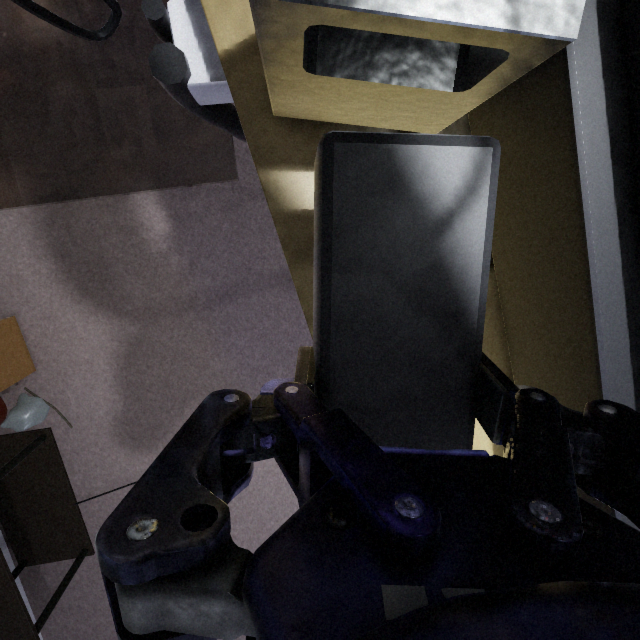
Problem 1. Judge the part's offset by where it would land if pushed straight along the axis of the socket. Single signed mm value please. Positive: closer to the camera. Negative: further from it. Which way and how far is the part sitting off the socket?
3.0
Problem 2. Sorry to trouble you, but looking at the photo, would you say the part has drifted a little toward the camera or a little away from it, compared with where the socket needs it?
toward
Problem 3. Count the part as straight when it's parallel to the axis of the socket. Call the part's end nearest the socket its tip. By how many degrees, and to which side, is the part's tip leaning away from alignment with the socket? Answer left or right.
5 degrees, left
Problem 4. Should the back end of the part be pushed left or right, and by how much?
Left, 5°
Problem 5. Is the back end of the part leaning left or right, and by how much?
Right, 5°
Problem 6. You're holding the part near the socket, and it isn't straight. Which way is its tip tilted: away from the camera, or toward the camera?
away
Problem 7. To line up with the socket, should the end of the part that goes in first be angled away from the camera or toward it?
toward
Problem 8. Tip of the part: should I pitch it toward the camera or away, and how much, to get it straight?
Toward, 3°
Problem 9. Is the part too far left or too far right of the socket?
right
